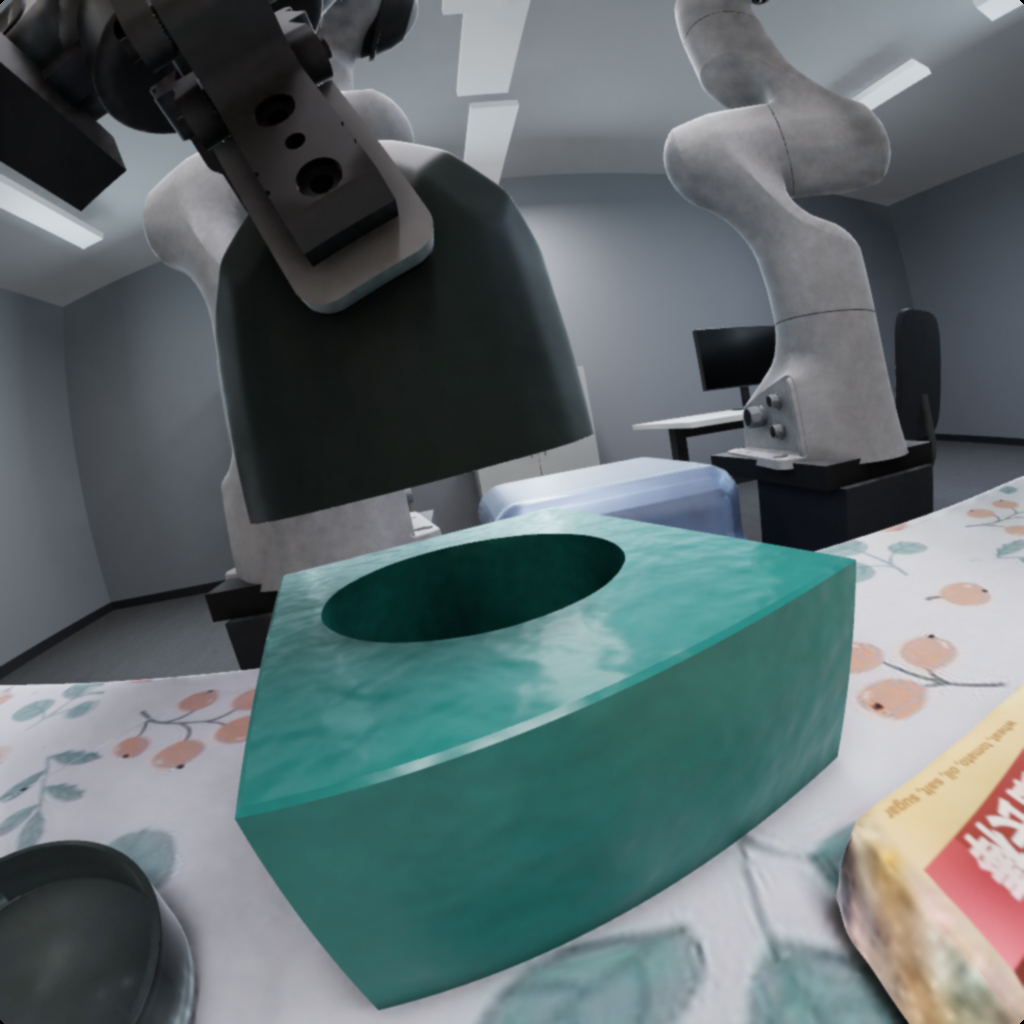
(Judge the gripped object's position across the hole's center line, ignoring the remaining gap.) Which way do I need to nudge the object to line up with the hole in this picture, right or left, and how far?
Right, 6.7 mm

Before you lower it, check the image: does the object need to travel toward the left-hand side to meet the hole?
No

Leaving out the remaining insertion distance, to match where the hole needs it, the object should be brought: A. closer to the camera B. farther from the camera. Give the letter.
B

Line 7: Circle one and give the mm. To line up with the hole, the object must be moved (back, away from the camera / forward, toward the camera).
Back, away from the camera, 17.7 mm

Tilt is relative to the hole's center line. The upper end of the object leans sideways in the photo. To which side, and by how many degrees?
Left, 3°
